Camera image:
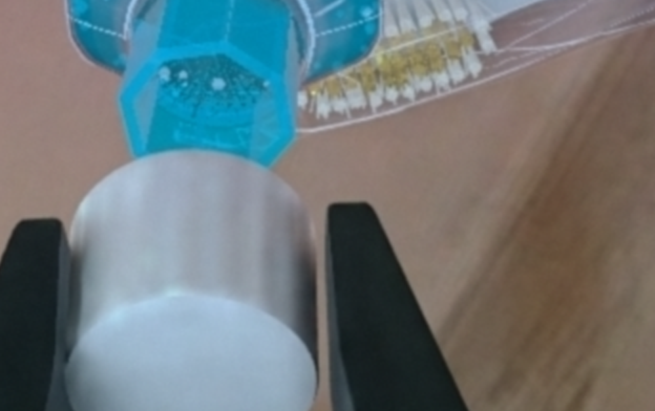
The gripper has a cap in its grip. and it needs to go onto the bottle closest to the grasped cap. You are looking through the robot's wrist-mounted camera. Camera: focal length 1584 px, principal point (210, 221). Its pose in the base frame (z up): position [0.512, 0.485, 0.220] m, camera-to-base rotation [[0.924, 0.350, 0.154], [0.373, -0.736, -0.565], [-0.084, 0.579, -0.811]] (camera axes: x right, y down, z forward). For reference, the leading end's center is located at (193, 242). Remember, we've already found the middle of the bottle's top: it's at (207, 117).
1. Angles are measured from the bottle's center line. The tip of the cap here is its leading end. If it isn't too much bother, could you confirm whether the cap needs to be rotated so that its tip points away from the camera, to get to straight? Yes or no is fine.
Yes

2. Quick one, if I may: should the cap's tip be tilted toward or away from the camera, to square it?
Away

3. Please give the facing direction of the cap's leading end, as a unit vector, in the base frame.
[-0.12, 0.07, -0.99]

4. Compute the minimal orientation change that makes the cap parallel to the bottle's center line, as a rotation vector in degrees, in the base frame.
[-4, -7, 0]

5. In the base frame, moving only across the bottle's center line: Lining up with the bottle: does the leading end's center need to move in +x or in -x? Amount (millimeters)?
-x, 1.7 mm

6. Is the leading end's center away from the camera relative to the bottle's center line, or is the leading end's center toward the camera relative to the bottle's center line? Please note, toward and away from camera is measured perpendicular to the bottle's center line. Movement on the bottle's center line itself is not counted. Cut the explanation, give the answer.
away

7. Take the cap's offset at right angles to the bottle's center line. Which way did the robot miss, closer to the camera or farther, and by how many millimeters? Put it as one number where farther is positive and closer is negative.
+4.6 mm

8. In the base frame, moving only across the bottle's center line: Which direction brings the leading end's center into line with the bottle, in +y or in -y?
+y

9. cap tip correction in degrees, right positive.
5

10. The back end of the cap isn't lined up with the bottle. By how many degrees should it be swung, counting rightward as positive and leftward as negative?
-5°

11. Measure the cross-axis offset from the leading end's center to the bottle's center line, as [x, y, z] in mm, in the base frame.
[-1.7, 4.3, 0.0]

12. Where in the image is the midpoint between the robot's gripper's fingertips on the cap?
(189, 237)

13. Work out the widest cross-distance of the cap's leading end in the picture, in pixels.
245 px

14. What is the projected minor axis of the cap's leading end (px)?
181 px

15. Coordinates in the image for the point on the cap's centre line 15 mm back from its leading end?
(191, 359)

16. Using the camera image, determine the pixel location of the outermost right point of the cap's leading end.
(314, 253)

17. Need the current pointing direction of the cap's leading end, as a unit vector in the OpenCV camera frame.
[0.00, -0.67, 0.74]

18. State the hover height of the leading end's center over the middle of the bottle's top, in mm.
14.7 mm

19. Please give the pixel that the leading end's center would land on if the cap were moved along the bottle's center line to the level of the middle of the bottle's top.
(206, 156)

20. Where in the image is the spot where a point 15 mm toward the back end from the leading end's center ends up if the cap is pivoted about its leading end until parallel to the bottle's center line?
(177, 345)

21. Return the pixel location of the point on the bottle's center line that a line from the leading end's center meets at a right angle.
(193, 201)
